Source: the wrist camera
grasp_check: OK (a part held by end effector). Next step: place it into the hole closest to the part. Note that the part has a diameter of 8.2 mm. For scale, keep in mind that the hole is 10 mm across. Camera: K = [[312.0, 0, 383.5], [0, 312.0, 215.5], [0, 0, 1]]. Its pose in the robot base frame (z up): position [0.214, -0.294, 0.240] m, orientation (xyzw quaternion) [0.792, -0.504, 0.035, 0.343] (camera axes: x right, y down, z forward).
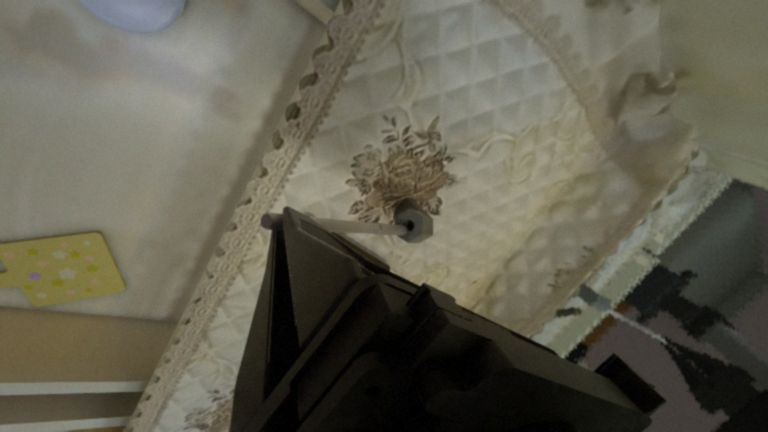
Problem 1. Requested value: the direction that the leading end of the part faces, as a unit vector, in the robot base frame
[-0.11, -0.86, -0.49]
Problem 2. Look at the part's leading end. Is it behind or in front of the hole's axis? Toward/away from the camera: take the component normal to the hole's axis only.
behind
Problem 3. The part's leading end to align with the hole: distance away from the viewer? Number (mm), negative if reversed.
-3.8
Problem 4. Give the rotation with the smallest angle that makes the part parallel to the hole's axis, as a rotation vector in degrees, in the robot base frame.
[0, 0, 0]
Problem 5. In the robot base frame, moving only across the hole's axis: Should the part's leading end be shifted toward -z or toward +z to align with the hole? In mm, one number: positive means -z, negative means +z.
-0.6
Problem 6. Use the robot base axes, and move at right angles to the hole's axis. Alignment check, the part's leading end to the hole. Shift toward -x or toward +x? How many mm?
5.8 mm +x
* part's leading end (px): [402, 230]
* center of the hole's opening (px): [408, 225]
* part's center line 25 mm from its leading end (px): [390, 229]
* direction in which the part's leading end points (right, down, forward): [0.41, 0.07, 0.91]
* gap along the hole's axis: 2.6 mm
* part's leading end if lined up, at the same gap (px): [407, 225]
